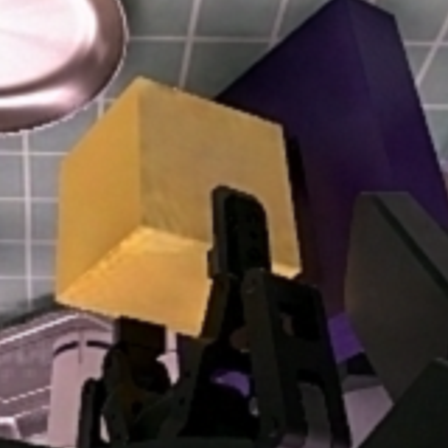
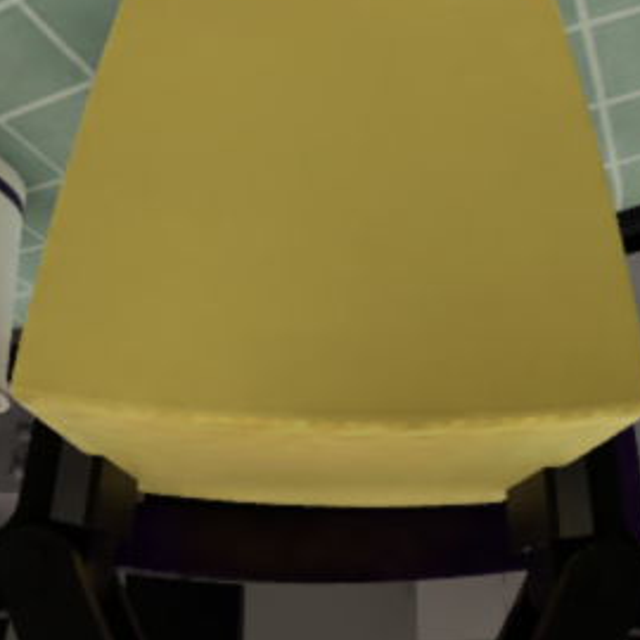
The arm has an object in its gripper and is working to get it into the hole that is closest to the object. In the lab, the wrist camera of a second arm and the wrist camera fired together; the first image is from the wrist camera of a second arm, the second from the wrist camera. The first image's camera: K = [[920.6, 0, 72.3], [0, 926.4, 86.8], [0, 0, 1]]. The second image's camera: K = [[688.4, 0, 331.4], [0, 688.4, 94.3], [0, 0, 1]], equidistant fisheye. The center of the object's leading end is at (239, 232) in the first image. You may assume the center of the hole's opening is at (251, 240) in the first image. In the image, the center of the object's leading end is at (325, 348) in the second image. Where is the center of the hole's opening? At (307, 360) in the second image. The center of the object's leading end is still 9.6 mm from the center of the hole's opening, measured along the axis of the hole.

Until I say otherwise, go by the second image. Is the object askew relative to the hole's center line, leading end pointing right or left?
Right
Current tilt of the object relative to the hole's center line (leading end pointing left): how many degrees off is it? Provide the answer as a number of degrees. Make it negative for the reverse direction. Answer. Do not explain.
-3.9
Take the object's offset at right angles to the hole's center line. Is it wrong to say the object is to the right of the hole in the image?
No
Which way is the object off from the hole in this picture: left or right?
right
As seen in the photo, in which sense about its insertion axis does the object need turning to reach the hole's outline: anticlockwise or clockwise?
anticlockwise
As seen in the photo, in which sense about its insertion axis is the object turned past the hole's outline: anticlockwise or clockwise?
clockwise
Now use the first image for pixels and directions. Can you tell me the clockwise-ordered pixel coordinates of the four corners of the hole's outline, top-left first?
(193, 209), (296, 133), (324, 279), (206, 347)
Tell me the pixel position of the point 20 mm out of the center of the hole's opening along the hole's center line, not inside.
(215, 228)
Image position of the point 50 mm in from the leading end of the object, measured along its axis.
(138, 201)
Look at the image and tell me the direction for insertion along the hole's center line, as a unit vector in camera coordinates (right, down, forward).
[0.85, 0.33, 0.41]
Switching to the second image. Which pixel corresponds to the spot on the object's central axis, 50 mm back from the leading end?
(332, 232)
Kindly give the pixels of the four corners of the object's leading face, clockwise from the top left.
(178, 207), (478, 217), (504, 502), (137, 492)
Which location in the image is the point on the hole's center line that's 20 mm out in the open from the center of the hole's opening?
(314, 329)
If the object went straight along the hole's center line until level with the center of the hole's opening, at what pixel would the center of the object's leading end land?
(321, 362)
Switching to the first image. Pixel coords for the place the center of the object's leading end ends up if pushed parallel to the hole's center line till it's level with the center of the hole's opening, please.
(256, 238)
